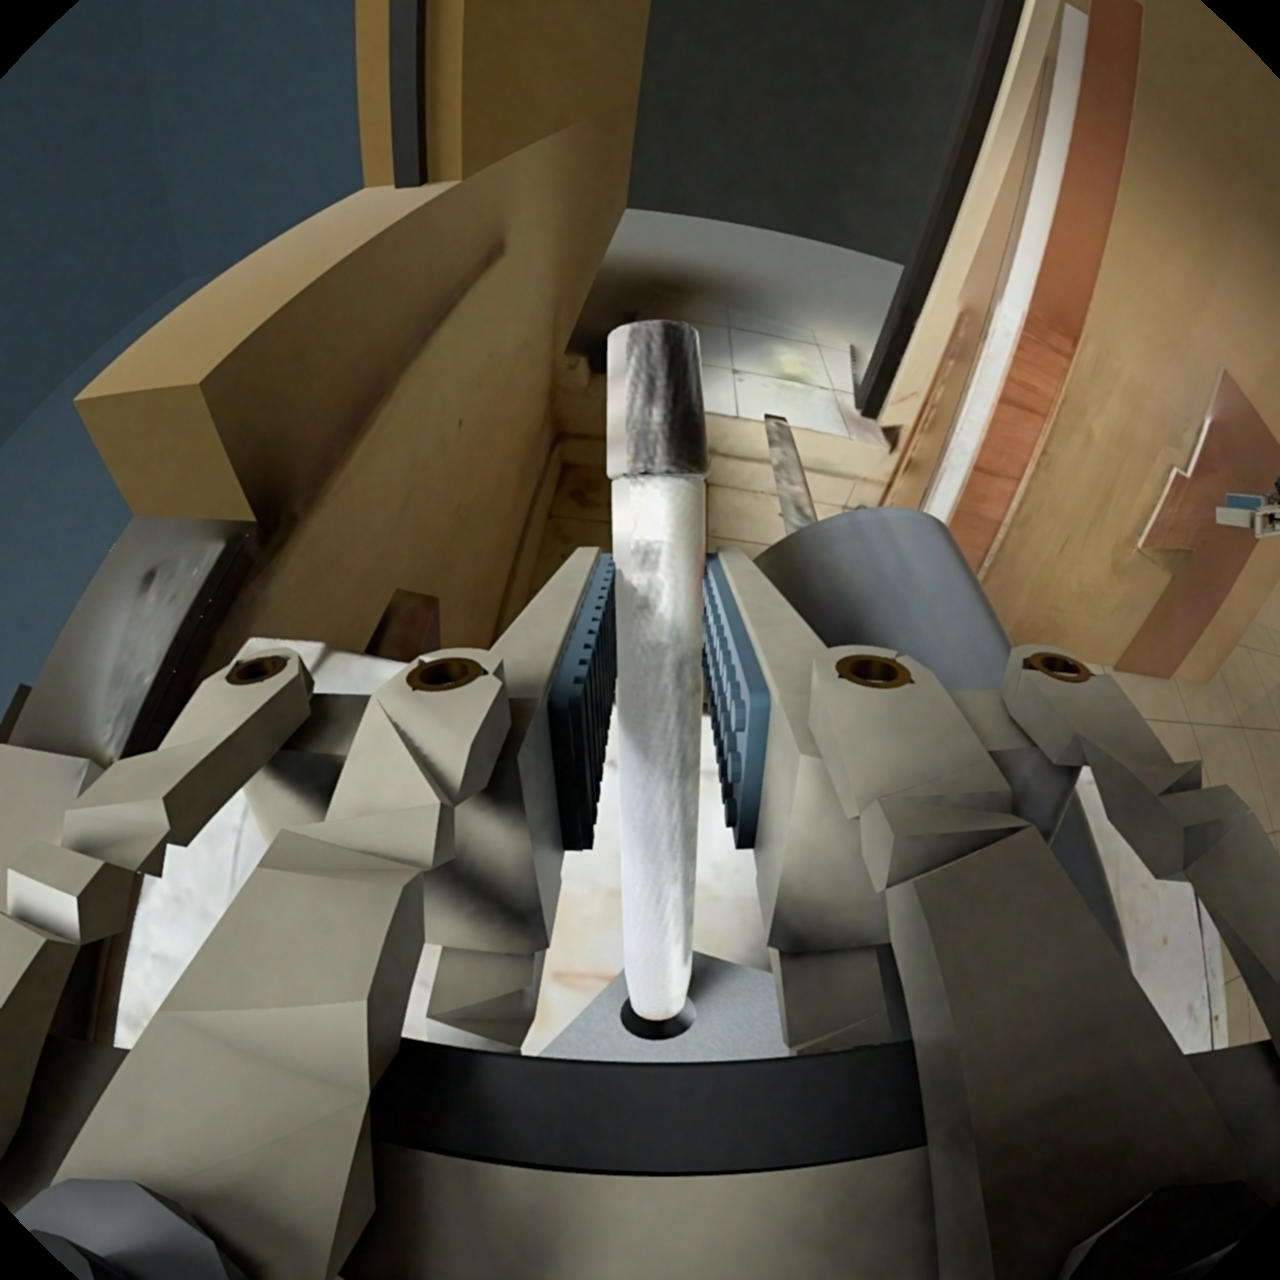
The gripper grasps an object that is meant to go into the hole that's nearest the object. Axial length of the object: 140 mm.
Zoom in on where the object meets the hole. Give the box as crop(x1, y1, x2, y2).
crop(550, 810, 830, 1090)
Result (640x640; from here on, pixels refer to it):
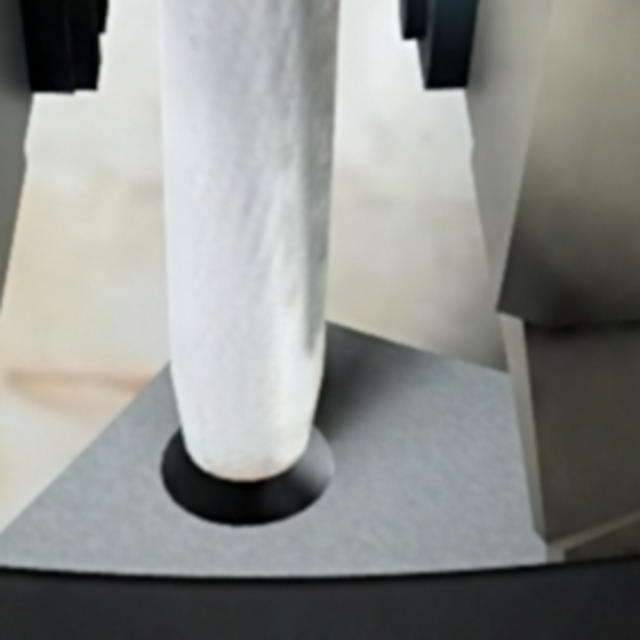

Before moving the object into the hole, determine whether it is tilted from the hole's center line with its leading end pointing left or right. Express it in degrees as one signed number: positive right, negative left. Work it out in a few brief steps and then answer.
Leading end at (244,440)
50 mm back along its center line: (245,42)
If it were straight, that would be at (235,39)
The difference has a component of 9.7 px right
At about 11.82 px/mm, that's 9.7 / 11.82 = 0.8 mm
Its rear end leans asin(0.8 / 50) = 1° that way, so its leading end points left
=> -1

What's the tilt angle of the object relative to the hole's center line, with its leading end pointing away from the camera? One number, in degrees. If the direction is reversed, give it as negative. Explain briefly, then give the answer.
Leading end at (244,440)
50 mm back along its center line: (245,42)
If it were straight, that would be at (235,39)
The difference has a component of 2.8 px toward the camera
At about 5.82 px/mm, that's 2.8 / 5.82 = 0.5 mm
Its rear end leans asin(0.5 / 50) = 1° that way, so its leading end points away from the camera
=> 1

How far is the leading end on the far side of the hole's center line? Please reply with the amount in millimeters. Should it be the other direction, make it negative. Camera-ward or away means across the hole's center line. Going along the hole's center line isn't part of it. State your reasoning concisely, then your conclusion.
Leading end at (244,440), hole at (244,461)
Gap along the axis ≈ 1.4 mm
Pushed straight in, it lands at (244,448)
Its miss has a component of 13.0 px away from the camera
Scale that way ≈ 6.73 px/mm
Offset = 13.0 / 6.73 = 1.9 mm
=> 1.9
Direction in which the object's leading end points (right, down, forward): [0.01, 0.98, 0.21]
